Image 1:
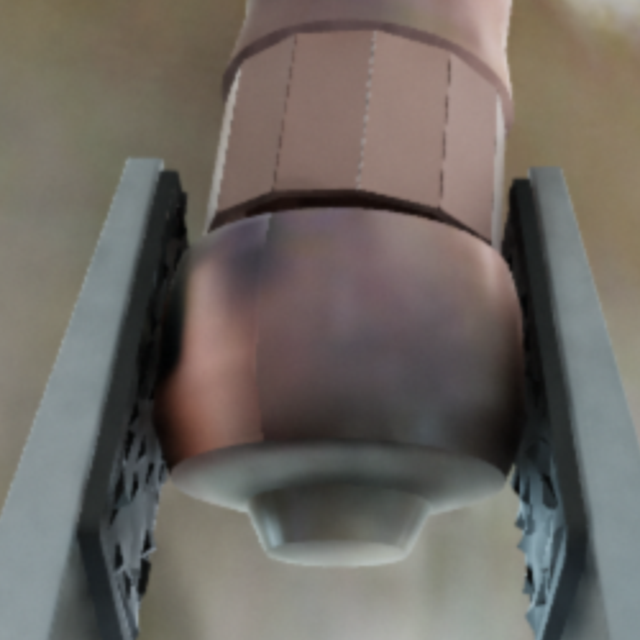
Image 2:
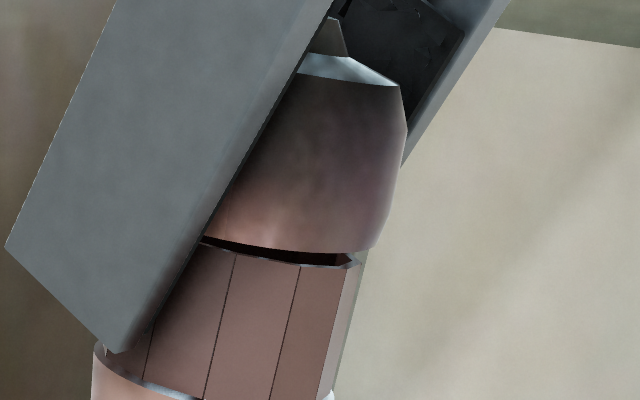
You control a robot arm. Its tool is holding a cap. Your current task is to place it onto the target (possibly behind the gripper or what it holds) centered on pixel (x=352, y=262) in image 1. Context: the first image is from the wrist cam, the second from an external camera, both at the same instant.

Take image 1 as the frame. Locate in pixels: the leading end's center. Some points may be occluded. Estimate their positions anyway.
(345,285)

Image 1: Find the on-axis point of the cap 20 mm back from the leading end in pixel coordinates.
(340,455)

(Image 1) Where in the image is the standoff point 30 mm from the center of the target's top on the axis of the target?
(324,520)

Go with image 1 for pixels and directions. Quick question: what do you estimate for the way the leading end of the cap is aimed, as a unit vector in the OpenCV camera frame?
[0.00, -0.90, 0.43]

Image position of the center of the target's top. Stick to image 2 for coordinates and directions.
(246,235)

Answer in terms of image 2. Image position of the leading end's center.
(249,216)

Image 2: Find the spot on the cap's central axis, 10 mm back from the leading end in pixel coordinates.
(262,149)

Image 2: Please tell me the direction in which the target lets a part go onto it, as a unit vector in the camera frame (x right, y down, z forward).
[-0.23, 0.97, 0.11]

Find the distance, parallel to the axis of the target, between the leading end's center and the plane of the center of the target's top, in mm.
2.9 mm

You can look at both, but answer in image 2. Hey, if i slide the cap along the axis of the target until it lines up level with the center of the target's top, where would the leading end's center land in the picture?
(245,234)

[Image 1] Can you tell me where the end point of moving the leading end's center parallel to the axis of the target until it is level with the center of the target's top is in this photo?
(348,263)

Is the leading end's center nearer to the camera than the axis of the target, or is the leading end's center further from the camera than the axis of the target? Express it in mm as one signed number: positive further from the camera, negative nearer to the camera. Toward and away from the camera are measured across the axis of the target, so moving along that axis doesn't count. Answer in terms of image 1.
0.4

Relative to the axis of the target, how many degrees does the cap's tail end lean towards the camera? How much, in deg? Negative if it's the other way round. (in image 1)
0

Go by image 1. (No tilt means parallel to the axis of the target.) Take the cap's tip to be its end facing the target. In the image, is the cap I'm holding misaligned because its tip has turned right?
No

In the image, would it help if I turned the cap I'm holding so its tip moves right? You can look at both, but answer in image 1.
Yes
